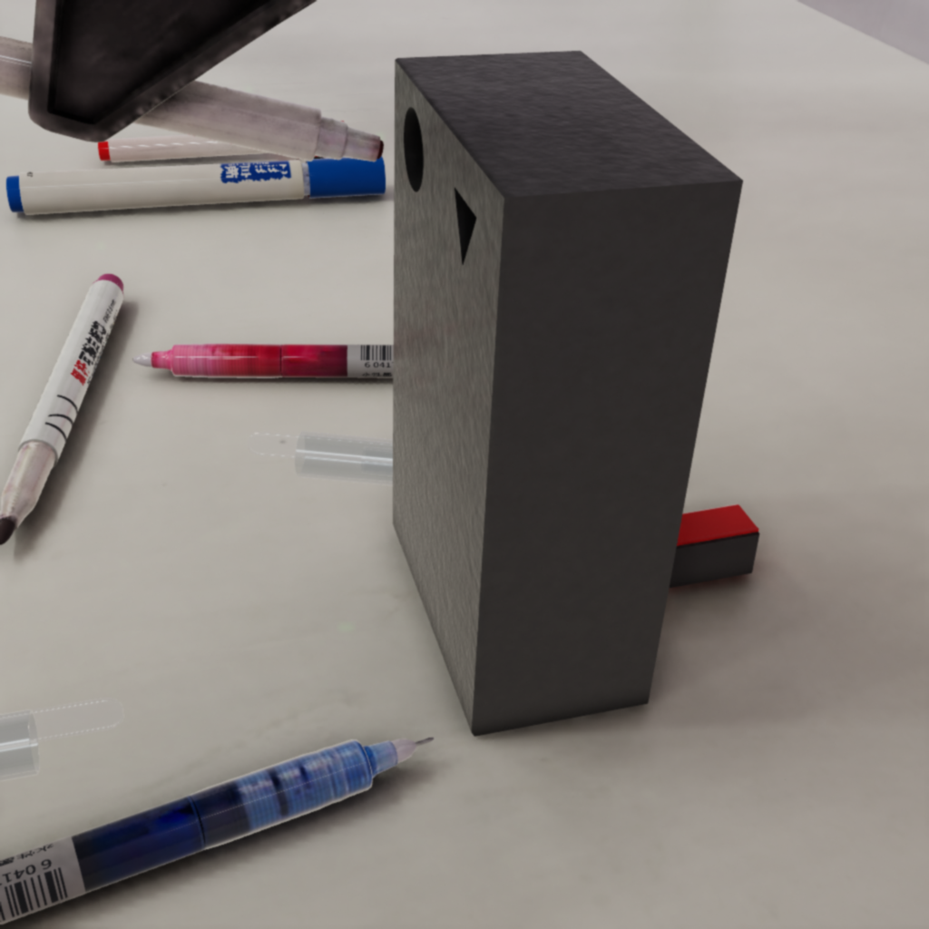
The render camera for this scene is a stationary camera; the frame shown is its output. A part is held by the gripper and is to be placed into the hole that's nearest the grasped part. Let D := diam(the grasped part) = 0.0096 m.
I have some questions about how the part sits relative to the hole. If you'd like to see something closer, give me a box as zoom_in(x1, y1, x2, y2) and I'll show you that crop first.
zoom_in(190, 20, 450, 280)
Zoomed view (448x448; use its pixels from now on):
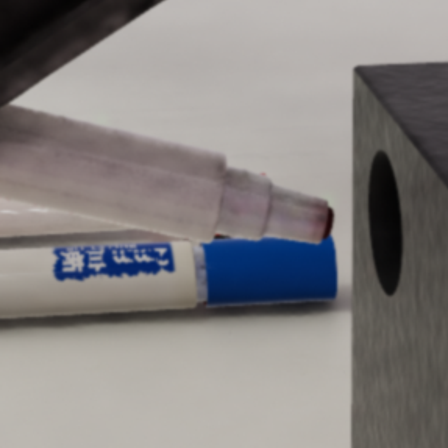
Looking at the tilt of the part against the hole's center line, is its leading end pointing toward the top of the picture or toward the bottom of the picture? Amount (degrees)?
15 degrees down
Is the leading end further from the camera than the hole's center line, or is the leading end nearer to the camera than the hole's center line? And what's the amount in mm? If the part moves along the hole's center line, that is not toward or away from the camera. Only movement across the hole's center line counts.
0.5 mm further
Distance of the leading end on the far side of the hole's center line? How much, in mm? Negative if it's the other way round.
0.5
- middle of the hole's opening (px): (384, 223)
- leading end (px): (332, 224)
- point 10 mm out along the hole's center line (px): (294, 229)
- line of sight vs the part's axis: 81 degrees
